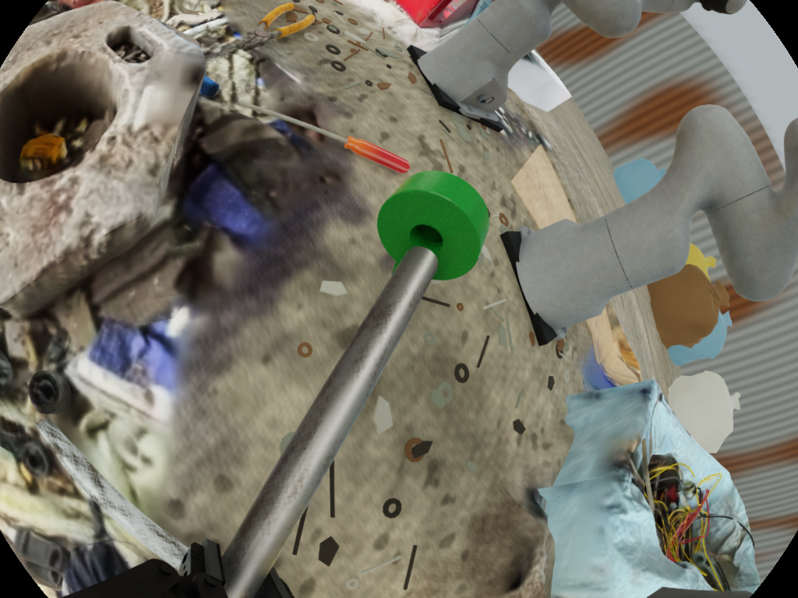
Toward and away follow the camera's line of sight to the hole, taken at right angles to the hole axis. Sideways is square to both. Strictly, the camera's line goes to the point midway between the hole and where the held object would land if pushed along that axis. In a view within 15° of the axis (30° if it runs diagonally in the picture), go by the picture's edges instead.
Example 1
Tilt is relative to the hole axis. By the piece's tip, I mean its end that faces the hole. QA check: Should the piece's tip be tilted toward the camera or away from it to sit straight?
The tip should be tilted 5.9° away from the camera.
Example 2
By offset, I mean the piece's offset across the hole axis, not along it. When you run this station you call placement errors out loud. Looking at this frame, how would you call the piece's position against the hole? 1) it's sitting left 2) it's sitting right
2
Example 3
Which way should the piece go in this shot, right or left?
It should go left.
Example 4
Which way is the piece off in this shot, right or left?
It's off to the right.
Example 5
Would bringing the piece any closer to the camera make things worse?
No
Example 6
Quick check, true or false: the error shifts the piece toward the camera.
False
